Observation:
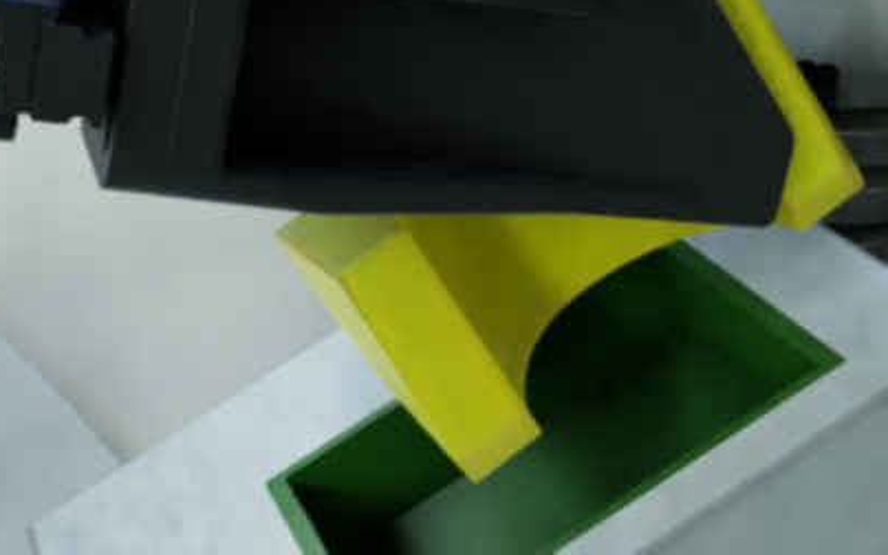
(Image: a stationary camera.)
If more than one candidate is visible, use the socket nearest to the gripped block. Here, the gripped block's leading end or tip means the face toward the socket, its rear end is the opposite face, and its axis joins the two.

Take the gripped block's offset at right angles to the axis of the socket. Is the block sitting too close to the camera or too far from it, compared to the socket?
Too far
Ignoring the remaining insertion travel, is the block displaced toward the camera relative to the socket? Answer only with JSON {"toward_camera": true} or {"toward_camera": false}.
{"toward_camera": false}
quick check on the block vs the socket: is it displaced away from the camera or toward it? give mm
away from the camera, 7.9 mm
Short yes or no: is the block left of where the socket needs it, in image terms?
No
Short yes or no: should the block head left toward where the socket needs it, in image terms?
Yes
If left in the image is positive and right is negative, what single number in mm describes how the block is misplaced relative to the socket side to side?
-16.3 mm
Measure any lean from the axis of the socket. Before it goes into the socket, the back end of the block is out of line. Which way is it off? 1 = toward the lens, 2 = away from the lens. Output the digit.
2
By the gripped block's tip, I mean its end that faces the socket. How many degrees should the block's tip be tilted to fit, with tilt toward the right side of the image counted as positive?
-8°
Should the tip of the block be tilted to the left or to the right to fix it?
The tip should be tilted to the left.
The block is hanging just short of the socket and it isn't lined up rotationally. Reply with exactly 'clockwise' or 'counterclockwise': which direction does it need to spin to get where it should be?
clockwise
